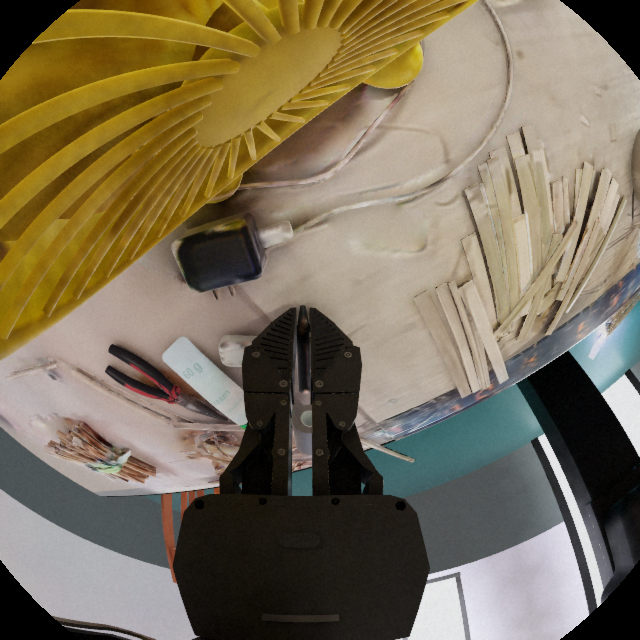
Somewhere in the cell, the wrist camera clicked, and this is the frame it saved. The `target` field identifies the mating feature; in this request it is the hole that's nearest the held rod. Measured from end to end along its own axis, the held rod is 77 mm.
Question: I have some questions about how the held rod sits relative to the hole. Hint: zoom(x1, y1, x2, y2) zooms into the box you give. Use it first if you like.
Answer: zoom(240, 320, 360, 440)
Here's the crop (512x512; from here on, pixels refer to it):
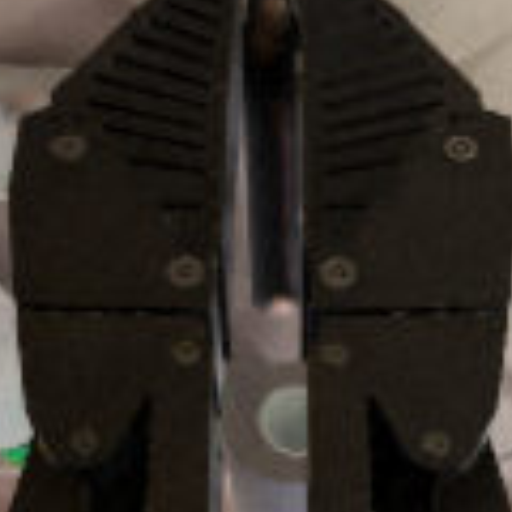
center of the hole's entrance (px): [297, 420]
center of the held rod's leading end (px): [274, 301]
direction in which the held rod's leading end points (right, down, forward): [-0.01, 0.91, 0.42]
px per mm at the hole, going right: 4.7
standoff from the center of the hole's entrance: 30.3 mm
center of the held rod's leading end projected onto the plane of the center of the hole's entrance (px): [280, 388]

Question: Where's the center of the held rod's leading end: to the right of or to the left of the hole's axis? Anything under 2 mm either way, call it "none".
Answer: left

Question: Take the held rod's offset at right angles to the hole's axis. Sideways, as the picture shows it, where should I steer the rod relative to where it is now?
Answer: Further right

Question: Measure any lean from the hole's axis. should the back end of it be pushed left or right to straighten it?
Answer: left

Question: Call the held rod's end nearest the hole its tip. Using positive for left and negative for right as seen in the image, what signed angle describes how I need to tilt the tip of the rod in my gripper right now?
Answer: -2°

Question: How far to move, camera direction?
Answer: 8.6 mm toward the camera.

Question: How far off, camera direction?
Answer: 8.6 mm too far from the camera.

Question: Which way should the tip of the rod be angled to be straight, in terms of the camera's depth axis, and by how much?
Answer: Away from the camera, 11°

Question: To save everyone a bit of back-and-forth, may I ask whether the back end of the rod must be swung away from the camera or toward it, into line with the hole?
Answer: Toward
